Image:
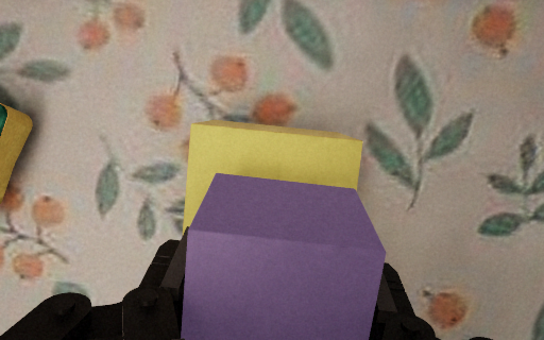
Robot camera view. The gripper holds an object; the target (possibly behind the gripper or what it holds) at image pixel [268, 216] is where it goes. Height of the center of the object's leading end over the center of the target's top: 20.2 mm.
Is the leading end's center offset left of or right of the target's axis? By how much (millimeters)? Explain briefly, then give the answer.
Leading end at [277, 244], target at [268, 216]
Gap along the axis ≈ 20.2 mm
Pushed straight on, it lands at [277, 230]
Its miss has a component of 8.5 px right
Scale that way ≈ 2.42 px/mm
Offset = 8.5 / 2.42 = 3.5 mm
So: 3.5 mm right
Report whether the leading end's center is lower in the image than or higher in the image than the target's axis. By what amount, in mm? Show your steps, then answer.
Leading end at [277, 244], target at [268, 216]
Gap along the axis ≈ 20.2 mm
Pushed straight on, it lands at [277, 230]
Its miss has a component of 14.0 px down in the image
Scale that way ≈ 2.36 px/mm
Offset = 14.0 / 2.36 = 5.9 mm
So: 5.9 mm lower
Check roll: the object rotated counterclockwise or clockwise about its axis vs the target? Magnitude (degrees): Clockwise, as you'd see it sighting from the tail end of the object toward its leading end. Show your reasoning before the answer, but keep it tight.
Across its leading end, its midline runs from [210, 236] to [344, 252]
Matched to the target, that would run from [210, 237] to [344, 251]
So it's rolled about 1° clockwise
So: 1° clockwise
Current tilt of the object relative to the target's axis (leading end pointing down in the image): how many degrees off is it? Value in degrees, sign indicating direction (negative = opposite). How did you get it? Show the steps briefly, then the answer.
Leading end at [277, 244]
50 mm back along its center line: [276, 326]
If it were straight, that would be at [279, 300]
The difference has a component of 27.3 px down in the image
At about 3.61 px/mm, that's 27.3 / 3.61 = 7.6 mm
Its tail end leans asin(7.6 / 50) = 9° that way, so its leading end points up in the image
So: -9
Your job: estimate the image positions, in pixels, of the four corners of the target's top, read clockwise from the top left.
[190, 122], [364, 140], [342, 305], [177, 288]
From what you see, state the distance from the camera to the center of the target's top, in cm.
18.9 cm
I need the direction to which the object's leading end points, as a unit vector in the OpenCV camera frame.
[0.02, -0.28, 0.96]
